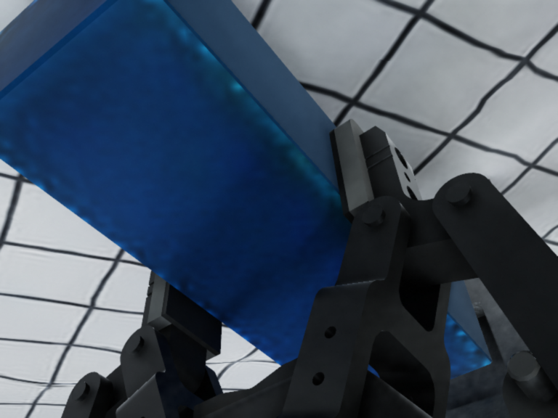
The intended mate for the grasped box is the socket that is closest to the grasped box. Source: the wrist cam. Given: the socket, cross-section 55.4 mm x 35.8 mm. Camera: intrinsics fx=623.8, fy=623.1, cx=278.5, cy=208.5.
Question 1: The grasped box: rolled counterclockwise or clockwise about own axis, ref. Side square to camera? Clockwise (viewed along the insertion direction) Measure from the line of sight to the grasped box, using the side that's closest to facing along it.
clockwise
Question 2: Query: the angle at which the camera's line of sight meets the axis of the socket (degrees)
25°
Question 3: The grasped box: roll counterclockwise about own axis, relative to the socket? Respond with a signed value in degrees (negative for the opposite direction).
0
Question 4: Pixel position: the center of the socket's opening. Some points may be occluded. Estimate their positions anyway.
(426, 367)
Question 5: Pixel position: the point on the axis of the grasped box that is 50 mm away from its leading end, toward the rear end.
(332, 280)
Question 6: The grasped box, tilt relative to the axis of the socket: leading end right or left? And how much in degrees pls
right, 7°
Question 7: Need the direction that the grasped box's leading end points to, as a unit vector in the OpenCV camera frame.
[0.59, 0.57, 0.57]
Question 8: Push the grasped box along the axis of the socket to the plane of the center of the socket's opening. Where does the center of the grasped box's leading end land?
(426, 367)
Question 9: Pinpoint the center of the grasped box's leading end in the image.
(408, 350)
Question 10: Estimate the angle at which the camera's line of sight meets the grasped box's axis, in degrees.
38°
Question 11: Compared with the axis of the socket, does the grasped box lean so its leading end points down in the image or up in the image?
down
